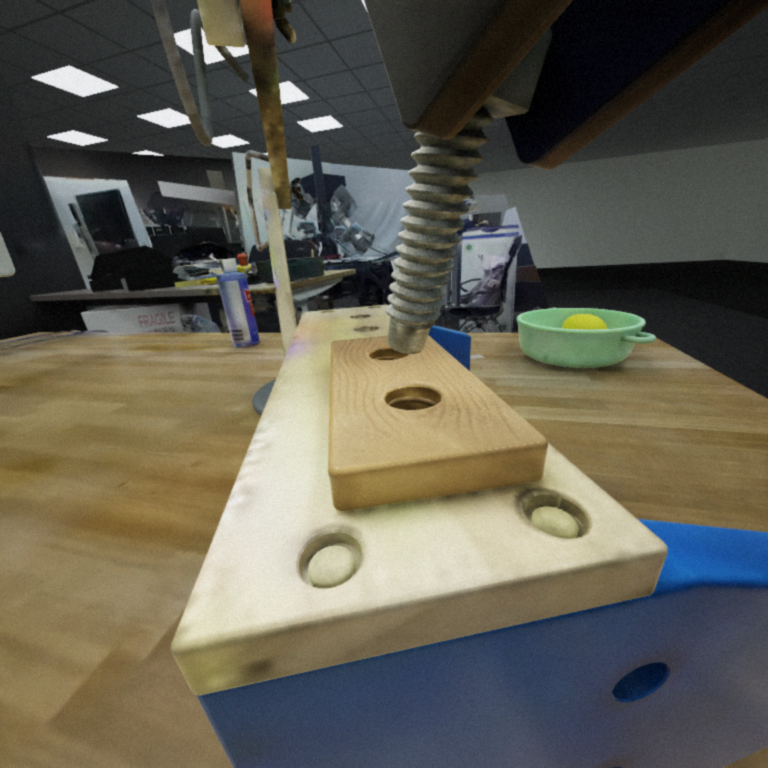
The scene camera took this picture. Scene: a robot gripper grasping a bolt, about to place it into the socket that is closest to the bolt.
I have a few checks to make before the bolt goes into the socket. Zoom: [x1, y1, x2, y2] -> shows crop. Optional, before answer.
[240, 160, 560, 480]
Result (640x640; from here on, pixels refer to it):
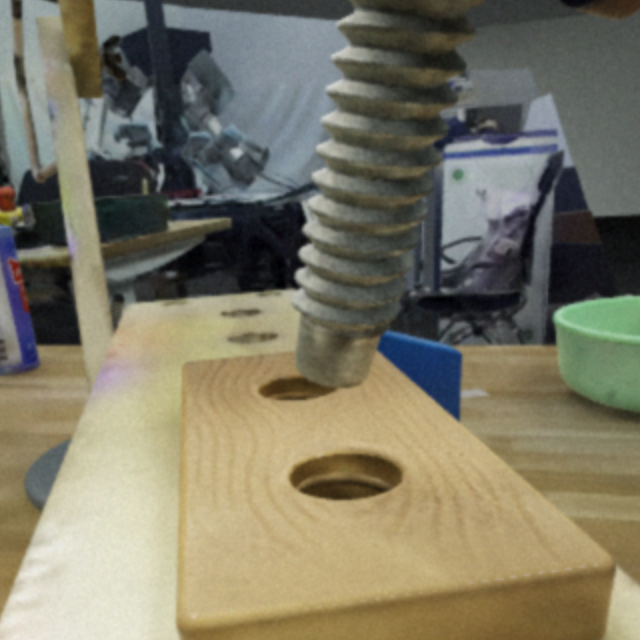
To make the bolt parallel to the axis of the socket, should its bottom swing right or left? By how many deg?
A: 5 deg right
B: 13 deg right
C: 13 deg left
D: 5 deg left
B
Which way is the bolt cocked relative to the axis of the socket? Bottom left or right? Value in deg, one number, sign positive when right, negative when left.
-13
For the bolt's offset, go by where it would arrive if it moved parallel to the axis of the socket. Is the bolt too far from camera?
No
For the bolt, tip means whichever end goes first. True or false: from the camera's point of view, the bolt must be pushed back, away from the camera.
True
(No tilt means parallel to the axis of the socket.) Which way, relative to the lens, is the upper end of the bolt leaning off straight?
Toward the lens
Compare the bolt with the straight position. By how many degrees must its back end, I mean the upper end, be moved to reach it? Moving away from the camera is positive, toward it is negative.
+13°
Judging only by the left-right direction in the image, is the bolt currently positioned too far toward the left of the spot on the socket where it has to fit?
Yes
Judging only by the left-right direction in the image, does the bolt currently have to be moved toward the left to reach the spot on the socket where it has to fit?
No
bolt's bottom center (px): [330, 371]
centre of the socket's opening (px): [345, 473]
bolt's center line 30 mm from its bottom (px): [397, 65]
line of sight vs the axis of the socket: 65 deg
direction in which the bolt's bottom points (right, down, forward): [-0.15, 0.80, 0.58]
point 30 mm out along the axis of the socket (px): [336, 210]
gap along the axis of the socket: 13.2 mm
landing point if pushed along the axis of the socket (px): [334, 478]
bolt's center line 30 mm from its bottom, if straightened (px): [318, 63]
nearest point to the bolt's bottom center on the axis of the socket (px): [341, 368]
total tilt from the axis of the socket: 18 deg
